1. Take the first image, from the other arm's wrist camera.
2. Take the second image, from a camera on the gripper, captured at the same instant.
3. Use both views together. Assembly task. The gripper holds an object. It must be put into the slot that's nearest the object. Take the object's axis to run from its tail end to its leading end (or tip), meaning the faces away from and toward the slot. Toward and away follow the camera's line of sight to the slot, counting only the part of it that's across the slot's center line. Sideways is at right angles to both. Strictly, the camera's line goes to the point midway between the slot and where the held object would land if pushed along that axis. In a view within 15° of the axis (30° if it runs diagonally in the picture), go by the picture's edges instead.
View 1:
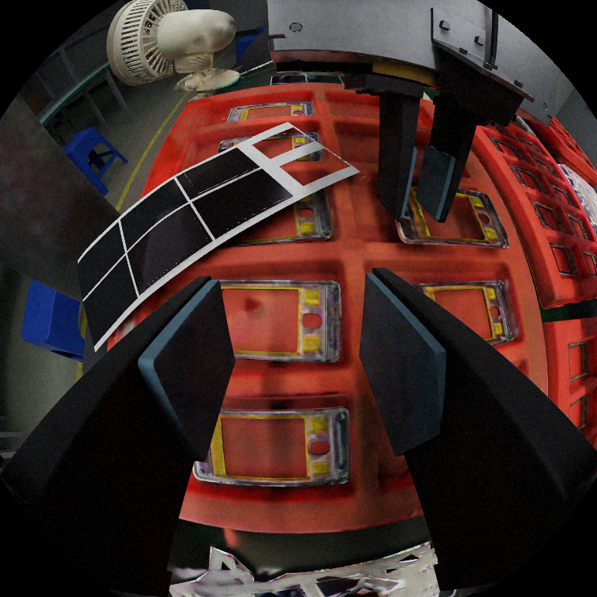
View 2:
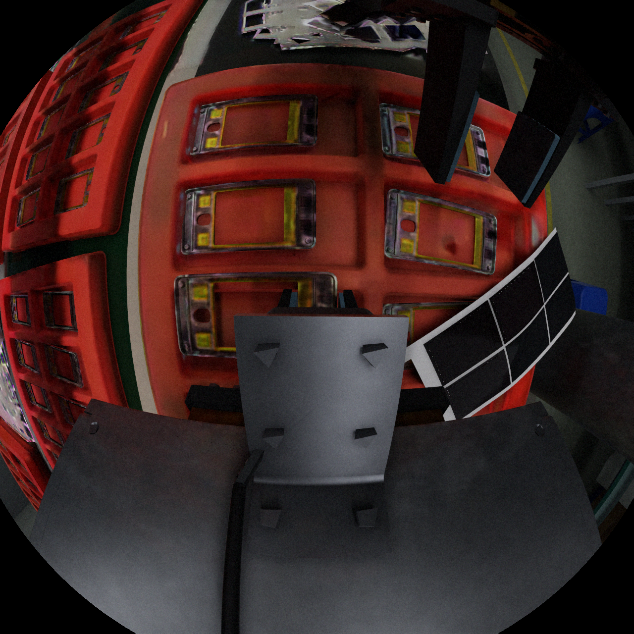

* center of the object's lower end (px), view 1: [452, 215]
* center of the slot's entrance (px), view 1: [432, 207]
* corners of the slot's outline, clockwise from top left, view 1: [345, 171], [475, 186], [502, 248], [361, 243]
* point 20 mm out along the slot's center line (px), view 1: [444, 190]
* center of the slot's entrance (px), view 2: [262, 339]
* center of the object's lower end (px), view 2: [251, 315]
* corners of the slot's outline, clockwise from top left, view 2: [172, 289], [364, 288], [358, 386], [181, 379]
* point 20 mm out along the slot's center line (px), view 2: [255, 348]
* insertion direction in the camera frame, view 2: [-0.01, -0.18, 0.98]
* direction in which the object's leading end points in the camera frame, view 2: [0.00, -0.18, 0.98]
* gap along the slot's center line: 14.8 mm
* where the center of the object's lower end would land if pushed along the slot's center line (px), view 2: [257, 311]
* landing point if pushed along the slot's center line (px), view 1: [442, 227]
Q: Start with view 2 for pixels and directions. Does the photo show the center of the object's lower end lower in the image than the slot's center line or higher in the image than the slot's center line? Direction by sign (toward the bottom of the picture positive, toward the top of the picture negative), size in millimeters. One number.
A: -17.8
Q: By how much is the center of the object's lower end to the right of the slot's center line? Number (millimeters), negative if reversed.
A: -2.3
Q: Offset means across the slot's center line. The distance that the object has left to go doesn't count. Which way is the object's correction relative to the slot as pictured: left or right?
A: Right
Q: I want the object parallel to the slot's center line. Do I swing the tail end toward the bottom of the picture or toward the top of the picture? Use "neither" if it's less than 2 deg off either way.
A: neither
